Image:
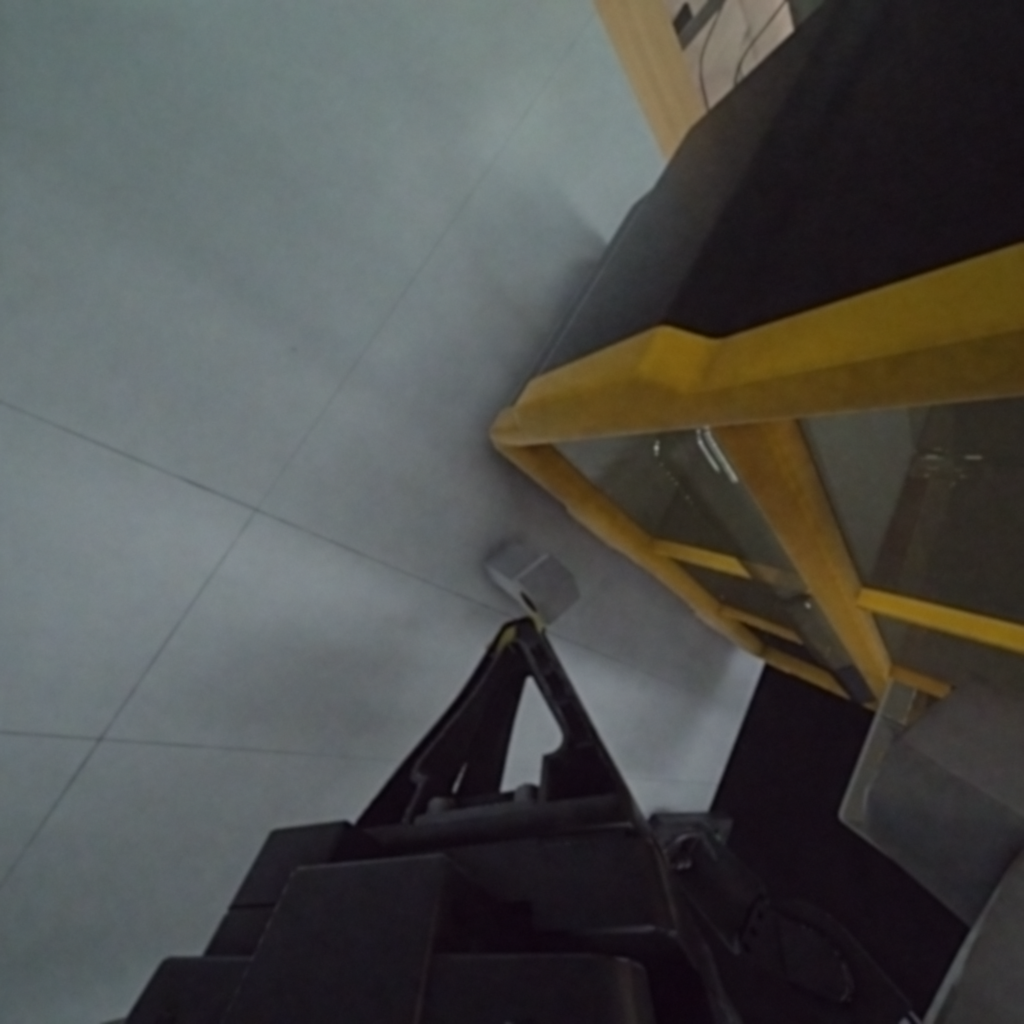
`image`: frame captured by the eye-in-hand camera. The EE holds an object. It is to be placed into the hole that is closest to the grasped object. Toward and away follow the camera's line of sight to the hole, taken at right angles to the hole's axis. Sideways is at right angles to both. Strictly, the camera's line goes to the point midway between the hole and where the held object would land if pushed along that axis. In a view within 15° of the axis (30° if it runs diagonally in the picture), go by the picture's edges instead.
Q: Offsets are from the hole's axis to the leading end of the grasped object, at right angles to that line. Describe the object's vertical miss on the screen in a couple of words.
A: Too far down

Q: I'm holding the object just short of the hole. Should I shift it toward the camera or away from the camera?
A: I should shift it away from the camera.

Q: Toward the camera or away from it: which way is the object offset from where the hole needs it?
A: Toward
